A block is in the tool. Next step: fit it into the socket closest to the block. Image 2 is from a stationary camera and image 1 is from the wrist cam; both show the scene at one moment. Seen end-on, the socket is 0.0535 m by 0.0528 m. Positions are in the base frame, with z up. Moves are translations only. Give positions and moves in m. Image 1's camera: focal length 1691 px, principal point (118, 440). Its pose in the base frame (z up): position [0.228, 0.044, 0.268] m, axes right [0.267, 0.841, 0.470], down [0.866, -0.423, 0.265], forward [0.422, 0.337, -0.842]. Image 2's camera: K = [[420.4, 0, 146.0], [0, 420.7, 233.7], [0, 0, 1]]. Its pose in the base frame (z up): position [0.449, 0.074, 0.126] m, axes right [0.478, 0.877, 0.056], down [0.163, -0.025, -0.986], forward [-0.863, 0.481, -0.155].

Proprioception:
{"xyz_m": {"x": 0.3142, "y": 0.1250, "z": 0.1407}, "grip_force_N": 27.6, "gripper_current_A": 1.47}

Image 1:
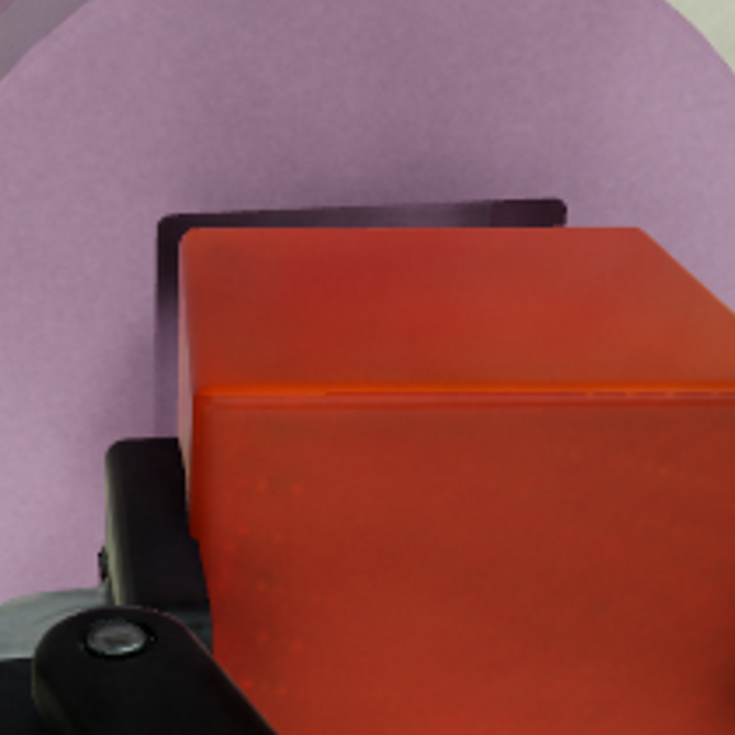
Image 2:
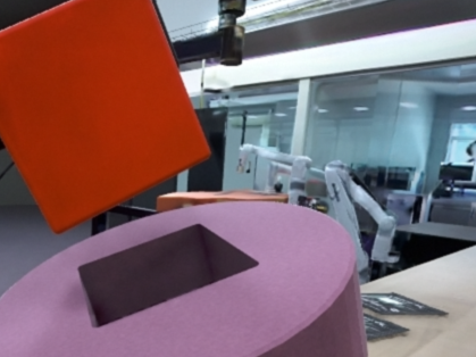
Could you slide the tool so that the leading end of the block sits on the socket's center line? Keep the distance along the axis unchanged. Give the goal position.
{"x": 0.3217, "y": 0.1255, "z": 0.1409}

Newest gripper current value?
1.47 A
